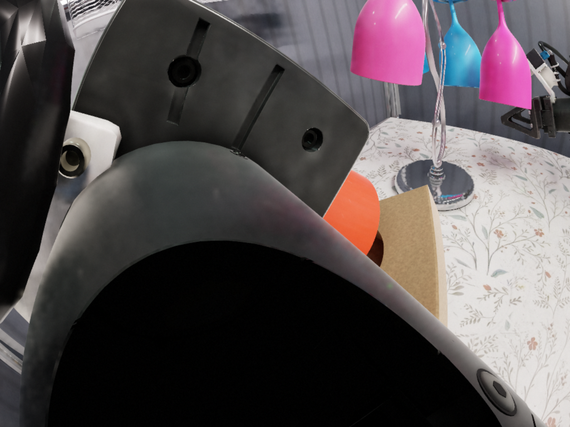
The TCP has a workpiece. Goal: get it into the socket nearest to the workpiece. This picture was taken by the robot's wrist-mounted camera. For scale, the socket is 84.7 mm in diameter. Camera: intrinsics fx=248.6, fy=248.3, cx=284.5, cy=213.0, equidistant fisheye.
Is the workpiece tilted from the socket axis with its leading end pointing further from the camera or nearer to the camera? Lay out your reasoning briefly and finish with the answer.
Leading end at (335, 225)
10 mm back along its center line: (325, 221)
If it were straight, that would be at (328, 216)
The difference has a component of 0.7 px nearer to the camera
At about 0.77 px/mm, that's 0.7 / 0.77 = 0.9 mm
Its rear end leans asin(0.9 / 10) = 5° that way, so its leading end points further from the camera
Final answer: Further
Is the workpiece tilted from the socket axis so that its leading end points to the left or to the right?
Right
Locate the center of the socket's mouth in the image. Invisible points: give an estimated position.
(334, 261)
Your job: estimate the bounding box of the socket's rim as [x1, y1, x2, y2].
[292, 220, 383, 310]
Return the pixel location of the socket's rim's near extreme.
(359, 294)
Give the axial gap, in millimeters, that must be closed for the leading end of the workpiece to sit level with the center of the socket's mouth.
26.6 mm
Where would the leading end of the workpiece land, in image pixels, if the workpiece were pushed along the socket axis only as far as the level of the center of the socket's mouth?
(352, 246)
